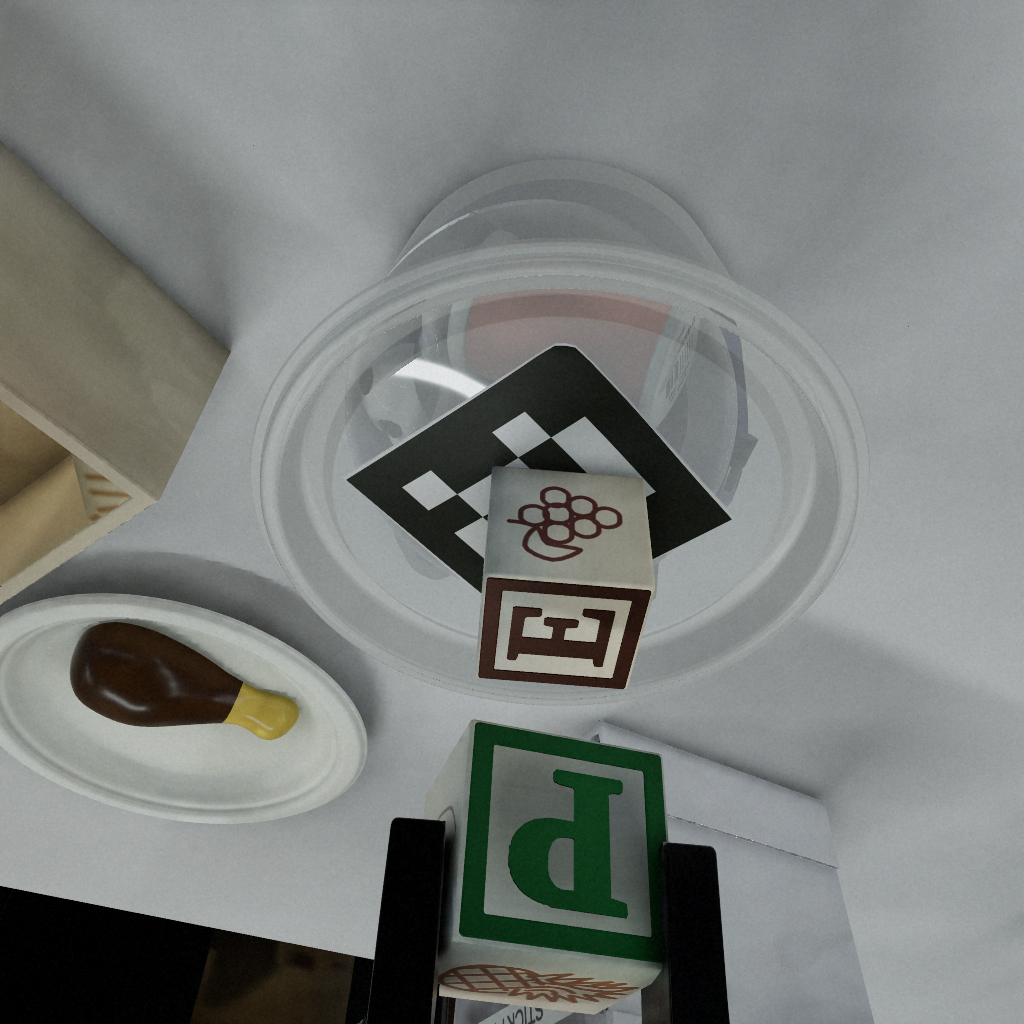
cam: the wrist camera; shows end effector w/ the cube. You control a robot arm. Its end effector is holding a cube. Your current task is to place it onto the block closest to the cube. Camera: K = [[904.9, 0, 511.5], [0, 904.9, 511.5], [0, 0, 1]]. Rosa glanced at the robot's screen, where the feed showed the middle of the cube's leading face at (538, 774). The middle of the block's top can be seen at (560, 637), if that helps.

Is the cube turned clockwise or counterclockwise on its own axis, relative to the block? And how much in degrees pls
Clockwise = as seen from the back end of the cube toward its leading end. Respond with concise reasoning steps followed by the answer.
Across its leading end, its midline runs from (446, 758) to (626, 789)
Matched to the block, that would run from (443, 767) to (632, 781)
So it's rolled about 13° clockwise
So: 13 deg clockwise
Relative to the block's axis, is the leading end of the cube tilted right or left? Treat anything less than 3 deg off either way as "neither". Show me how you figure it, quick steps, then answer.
Leading end at (538, 774)
20 mm back along its center line: (534, 908)
If it were straight, that would be at (535, 902)
The difference has a component of 1.4 px left
At about 7.12 px/mm, that's 1.4 / 7.12 = 0.2 mm
Its back end leans asin(0.2 / 20) = 1° that way, so its leading end points right
So: neither
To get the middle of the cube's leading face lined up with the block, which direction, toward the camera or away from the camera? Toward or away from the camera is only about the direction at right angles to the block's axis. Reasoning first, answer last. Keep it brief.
Leading end at (538, 774), block at (560, 637)
Gap along the axis ≈ 28.9 mm
Pushed straight on, it lands at (540, 630)
Its miss has a component of 6.9 px toward the camera
Scale that way ≈ 3.56 px/mm
Offset = 6.9 / 3.56 = 1.9 mm
So: Away
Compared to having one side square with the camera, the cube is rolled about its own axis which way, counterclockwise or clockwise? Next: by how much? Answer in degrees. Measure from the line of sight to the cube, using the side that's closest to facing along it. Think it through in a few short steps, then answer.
Across its leading end, its midline runs from (446, 758) to (626, 789)
Square to the camera, that would run from (443, 770) to (633, 778)
So it's rolled about 18° clockwise
So: 18 deg clockwise
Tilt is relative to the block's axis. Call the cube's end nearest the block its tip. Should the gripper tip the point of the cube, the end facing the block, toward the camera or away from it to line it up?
Away from it
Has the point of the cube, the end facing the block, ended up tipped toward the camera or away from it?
Toward the camera
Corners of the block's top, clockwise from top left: (482, 574), (657, 589), (628, 692), (473, 680)
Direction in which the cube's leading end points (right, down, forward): [0.05, -0.76, 0.64]
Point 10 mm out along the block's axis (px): (560, 683)
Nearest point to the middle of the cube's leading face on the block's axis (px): (560, 781)
